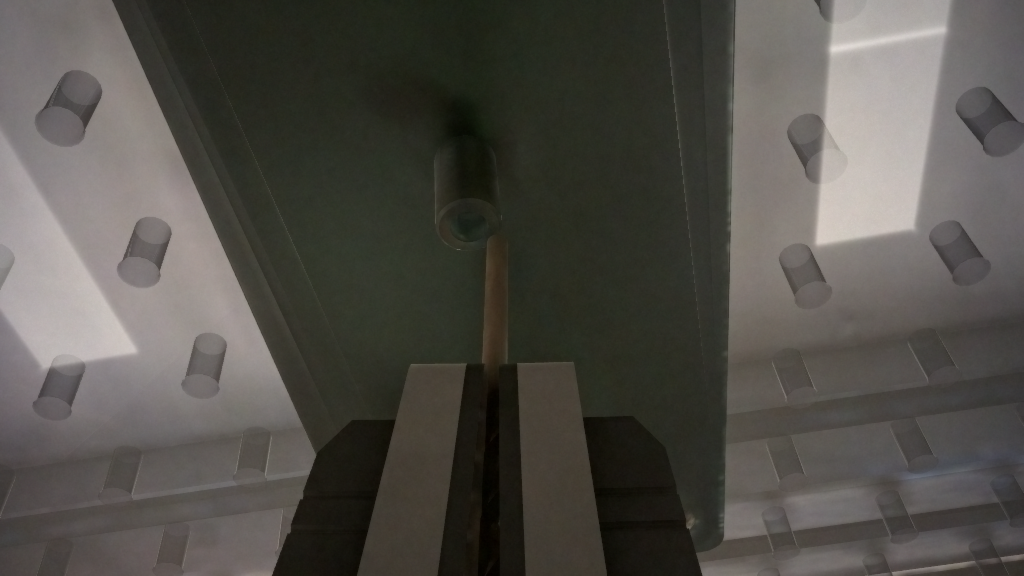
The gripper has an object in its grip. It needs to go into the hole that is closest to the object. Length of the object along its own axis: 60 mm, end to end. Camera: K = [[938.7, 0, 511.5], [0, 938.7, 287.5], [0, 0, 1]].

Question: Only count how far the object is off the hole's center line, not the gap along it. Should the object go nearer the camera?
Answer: Yes

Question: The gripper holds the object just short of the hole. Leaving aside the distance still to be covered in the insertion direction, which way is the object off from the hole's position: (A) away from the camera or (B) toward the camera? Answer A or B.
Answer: A

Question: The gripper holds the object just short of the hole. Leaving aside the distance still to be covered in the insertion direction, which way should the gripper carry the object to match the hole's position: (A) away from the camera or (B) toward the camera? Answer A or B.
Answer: B

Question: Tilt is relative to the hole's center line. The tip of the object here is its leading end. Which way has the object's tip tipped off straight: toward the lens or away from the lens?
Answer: Away from the lens, by 7°.

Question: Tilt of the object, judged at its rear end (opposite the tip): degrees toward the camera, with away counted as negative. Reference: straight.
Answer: 7°

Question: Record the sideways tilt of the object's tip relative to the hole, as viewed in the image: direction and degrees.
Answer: Right, 4°

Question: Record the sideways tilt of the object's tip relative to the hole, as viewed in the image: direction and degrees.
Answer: Right, 4°

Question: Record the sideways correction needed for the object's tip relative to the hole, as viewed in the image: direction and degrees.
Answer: Left, 4°

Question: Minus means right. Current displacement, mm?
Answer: -3 mm

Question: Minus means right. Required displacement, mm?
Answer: 3 mm
